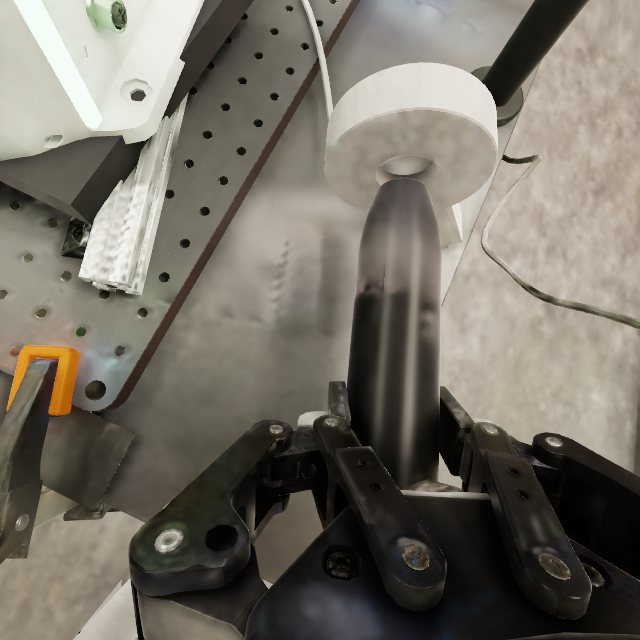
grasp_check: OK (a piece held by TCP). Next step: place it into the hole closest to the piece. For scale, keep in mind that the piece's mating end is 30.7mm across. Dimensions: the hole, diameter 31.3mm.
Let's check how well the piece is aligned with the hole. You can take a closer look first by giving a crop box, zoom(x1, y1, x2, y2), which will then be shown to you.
zoom(250, 90, 560, 400)
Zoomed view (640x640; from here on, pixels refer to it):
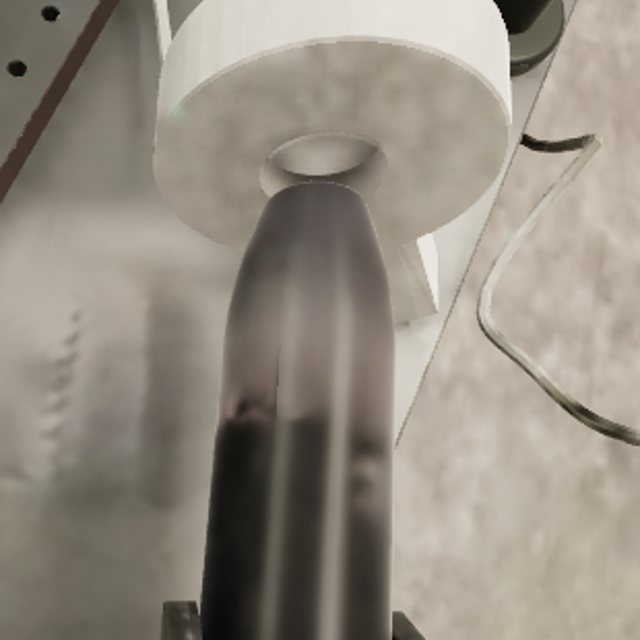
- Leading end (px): (313, 209)
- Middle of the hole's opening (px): (322, 174)
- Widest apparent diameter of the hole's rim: 129 px
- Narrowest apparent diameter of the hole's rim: 77 px
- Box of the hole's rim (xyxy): [259, 132, 388, 210]
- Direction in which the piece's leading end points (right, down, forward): [0.10, -0.96, 0.25]
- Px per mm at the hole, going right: 4.1
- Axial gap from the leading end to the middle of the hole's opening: 11.5 mm
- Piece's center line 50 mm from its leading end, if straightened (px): (308, 404)
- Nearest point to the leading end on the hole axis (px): (321, 215)
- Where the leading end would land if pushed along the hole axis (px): (314, 168)
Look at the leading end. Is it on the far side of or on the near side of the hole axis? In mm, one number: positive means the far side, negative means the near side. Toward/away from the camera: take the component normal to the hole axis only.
-2.9
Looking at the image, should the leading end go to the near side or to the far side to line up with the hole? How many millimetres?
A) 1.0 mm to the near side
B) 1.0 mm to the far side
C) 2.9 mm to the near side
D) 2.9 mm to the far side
D
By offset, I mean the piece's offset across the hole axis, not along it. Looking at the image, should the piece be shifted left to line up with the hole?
No
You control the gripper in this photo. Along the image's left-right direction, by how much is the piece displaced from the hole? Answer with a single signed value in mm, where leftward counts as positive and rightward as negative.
+1.9 mm
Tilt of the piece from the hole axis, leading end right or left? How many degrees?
Right, 1.2 degrees
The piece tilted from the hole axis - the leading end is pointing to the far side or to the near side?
Far side
